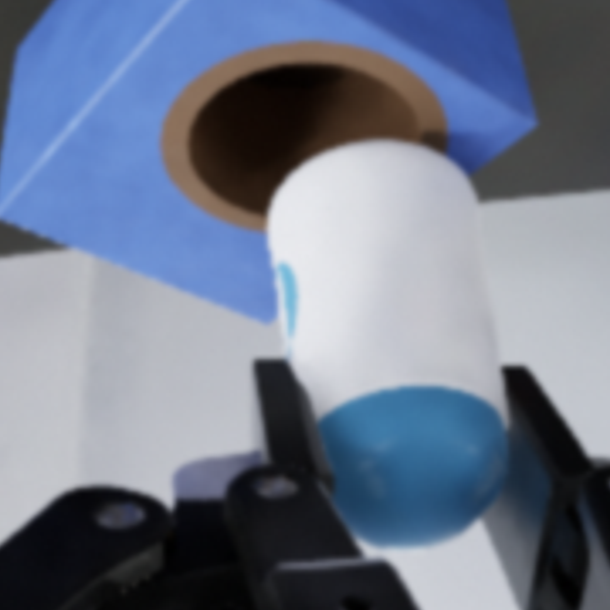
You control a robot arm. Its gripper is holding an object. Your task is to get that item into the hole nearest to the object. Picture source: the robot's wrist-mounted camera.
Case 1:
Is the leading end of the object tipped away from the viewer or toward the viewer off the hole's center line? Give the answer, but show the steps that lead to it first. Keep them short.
Leading end at [371, 209]
50 mm back along its center line: [408, 471]
If it were straight, that would be at [396, 489]
The difference has a component of 15.4 px toward the viewer
At about 3.1 px/mm, that's 15.4 / 3.1 = 5.0 mm
Its rear end leans asin(5.0 / 50) = 6° that way, so its leading end points away from the viewer
Answer: Away
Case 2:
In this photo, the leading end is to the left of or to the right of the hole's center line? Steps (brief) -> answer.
Leading end at [371, 209], hole at [304, 147]
Gap along the axis ≈ 3.6 mm
Pushed straight in, it lands at [369, 192]
Its miss has a component of 60.5 px to the right
Scale that way ≈ 6.2 px/mm
Offset = 60.5 / 6.2 = 9.8 mm
Answer: Right
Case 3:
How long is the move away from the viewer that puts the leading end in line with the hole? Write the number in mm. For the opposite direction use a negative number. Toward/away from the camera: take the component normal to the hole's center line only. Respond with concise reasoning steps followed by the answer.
Leading end at [371, 209], hole at [304, 147]
Gap along the axis ≈ 3.6 mm
Pushed straight in, it lands at [369, 192]
Its miss has a component of 50.5 px away from the viewer
Scale that way ≈ 4.06 px/mm
Offset = 50.5 / 4.06 = 12.4 mm
Answer: -12.4
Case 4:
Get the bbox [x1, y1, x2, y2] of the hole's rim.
[187, 62, 420, 219]
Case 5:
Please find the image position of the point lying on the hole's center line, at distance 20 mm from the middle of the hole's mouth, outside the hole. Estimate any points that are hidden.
[311, 248]
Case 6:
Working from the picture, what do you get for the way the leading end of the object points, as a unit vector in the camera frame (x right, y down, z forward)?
[0.02, -0.80, 0.61]
